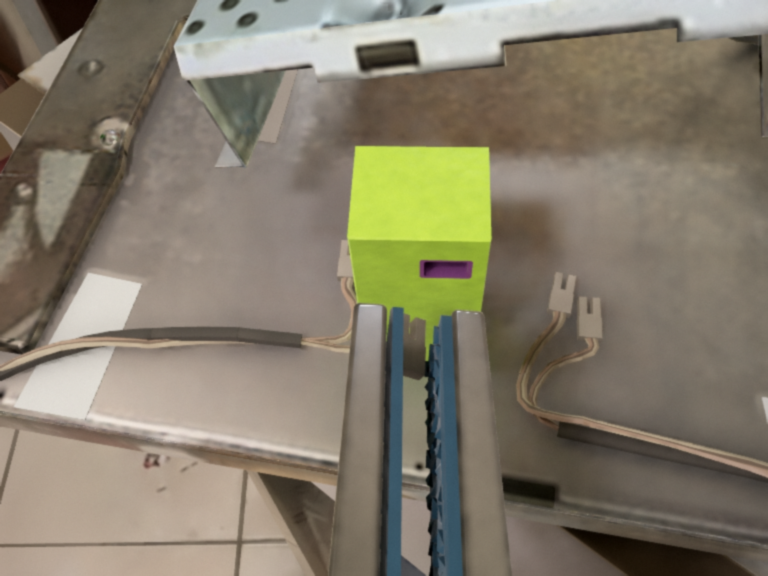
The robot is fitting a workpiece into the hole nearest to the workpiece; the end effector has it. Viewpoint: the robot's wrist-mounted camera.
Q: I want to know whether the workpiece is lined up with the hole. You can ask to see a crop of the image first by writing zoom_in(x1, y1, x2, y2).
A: zoom_in(300, 230, 470, 400)
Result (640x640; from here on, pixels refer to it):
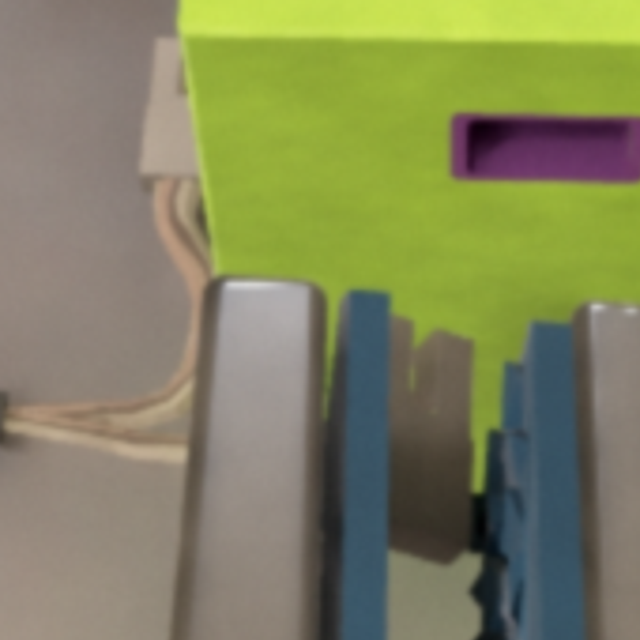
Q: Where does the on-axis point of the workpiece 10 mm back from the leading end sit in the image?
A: [407, 490]
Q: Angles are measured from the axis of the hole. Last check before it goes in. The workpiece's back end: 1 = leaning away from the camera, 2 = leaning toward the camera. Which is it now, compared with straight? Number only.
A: 2
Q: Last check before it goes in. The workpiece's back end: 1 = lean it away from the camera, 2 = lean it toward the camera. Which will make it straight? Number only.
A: 1
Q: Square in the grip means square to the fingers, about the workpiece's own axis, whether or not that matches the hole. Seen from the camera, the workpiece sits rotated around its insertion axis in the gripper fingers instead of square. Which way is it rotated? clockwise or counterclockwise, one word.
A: clockwise
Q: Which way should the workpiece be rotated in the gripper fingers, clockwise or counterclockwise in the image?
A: Counterclockwise
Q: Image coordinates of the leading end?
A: [414, 335]
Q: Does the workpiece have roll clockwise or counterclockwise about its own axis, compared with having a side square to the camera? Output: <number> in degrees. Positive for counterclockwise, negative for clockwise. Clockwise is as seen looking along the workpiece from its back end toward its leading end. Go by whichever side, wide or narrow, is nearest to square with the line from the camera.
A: -27
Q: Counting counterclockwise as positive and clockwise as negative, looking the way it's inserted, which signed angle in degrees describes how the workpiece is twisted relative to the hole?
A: -29°
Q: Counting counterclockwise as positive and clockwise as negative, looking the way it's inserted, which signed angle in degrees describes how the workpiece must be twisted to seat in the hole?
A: 29°
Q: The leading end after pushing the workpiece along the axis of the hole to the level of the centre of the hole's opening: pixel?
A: [421, 146]
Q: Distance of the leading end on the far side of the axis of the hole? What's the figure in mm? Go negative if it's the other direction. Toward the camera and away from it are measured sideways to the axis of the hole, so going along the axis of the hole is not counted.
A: 0
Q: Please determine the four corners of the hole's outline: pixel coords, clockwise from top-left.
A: [467, 119], [634, 122], [628, 177], [466, 174]
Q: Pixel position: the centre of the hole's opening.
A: [548, 148]
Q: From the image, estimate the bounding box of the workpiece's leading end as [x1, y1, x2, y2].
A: [352, 305, 476, 363]
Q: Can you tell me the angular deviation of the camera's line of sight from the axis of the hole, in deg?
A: 58
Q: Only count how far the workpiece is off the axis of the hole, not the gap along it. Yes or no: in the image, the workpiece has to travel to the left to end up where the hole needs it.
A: No
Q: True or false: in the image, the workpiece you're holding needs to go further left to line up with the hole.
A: False
